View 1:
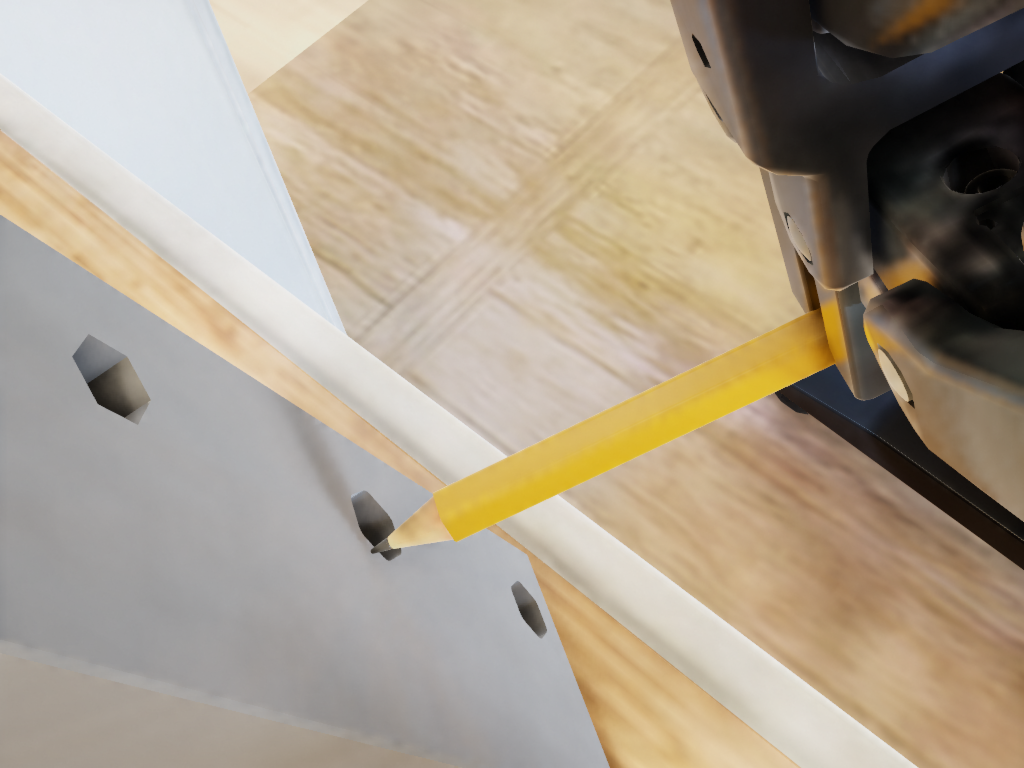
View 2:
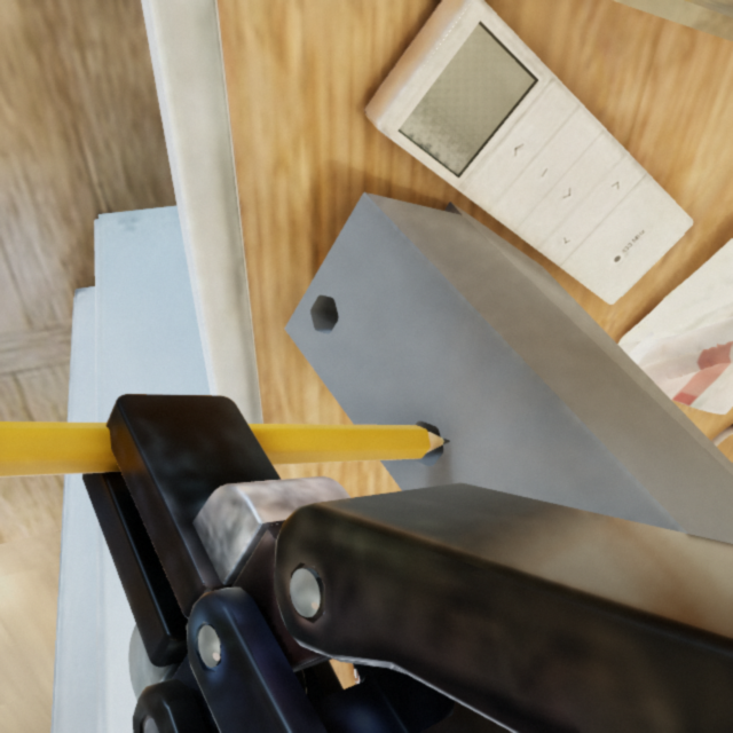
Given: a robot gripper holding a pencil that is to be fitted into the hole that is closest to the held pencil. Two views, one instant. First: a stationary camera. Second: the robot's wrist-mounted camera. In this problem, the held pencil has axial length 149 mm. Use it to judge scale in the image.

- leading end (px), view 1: [371, 552]
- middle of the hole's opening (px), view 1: [376, 524]
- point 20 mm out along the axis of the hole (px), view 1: [492, 455]
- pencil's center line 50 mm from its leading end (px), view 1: [705, 392]
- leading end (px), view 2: [449, 441]
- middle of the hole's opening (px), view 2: [425, 443]
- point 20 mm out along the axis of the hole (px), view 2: [373, 453]
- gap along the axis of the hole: 0.3 mm
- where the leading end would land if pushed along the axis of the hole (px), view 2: [449, 441]
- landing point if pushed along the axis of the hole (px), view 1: [369, 553]
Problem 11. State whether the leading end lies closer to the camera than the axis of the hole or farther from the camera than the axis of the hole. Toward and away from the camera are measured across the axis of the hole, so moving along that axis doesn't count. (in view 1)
closer
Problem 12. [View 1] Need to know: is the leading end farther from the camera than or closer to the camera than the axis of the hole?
closer
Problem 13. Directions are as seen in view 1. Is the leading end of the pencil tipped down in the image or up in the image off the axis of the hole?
up
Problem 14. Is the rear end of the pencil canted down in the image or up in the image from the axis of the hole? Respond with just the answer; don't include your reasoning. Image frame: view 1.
down
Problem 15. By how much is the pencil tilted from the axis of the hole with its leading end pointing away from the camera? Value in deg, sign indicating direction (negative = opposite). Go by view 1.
-4
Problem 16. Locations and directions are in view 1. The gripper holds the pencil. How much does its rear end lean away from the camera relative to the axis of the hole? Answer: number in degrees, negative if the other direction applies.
4
